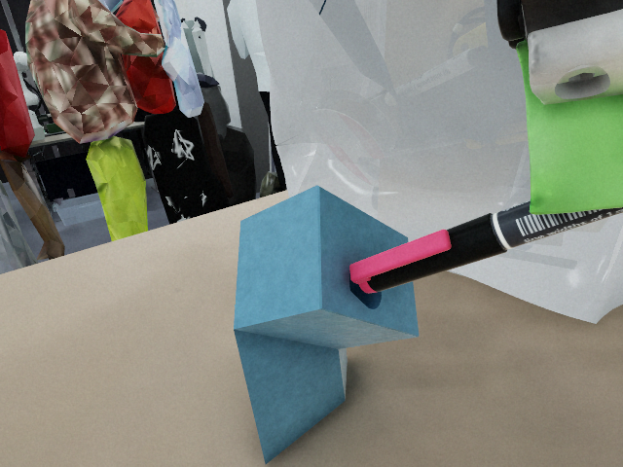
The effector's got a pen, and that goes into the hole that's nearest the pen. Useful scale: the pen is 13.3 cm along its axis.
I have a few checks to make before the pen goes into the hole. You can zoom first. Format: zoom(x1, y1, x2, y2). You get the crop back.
zoom(300, 170, 530, 400)
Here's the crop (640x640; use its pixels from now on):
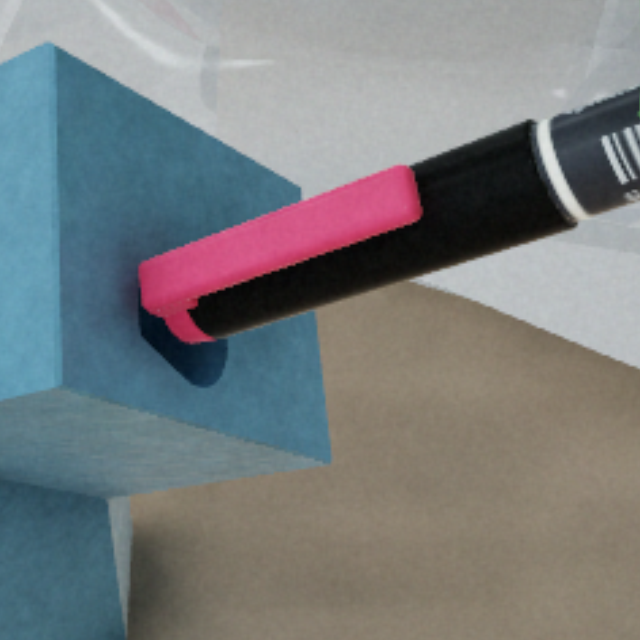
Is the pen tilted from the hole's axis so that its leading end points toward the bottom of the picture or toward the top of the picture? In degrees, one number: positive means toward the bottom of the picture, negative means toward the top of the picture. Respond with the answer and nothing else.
3.6
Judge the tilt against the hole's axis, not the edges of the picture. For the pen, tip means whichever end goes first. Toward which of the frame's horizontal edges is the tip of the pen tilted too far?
Toward the bottom edge
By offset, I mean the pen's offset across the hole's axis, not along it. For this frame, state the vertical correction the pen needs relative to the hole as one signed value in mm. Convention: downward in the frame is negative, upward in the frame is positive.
-3 mm
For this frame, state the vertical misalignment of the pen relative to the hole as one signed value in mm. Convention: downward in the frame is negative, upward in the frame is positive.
+3 mm
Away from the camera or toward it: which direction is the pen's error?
Toward the camera.
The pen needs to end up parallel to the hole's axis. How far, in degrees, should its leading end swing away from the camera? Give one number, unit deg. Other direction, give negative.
1.3
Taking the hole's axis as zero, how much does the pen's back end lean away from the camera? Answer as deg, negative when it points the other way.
1.3
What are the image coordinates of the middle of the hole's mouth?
(184, 320)
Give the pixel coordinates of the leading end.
(171, 299)
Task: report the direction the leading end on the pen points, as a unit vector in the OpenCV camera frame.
[-0.74, 0.34, 0.58]
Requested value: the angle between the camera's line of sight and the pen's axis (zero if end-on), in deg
58.8°
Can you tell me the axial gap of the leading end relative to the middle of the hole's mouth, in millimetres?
2 mm
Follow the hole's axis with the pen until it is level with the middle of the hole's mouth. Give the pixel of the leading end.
(155, 304)
